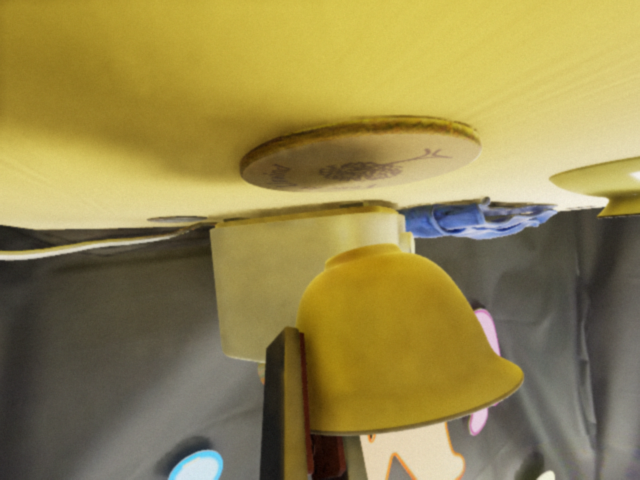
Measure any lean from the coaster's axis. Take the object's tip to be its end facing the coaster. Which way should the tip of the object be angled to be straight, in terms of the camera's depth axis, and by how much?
Toward the camera, 15°
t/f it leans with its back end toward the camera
true
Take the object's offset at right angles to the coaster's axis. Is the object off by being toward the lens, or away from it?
Away from the lens, 3.9 mm.
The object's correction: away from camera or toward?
Toward the camera.
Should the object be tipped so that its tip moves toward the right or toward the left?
Its tip should move toward the right.
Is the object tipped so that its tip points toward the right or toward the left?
Its tip points toward the left.
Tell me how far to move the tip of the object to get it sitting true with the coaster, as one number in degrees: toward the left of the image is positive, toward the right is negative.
-10°
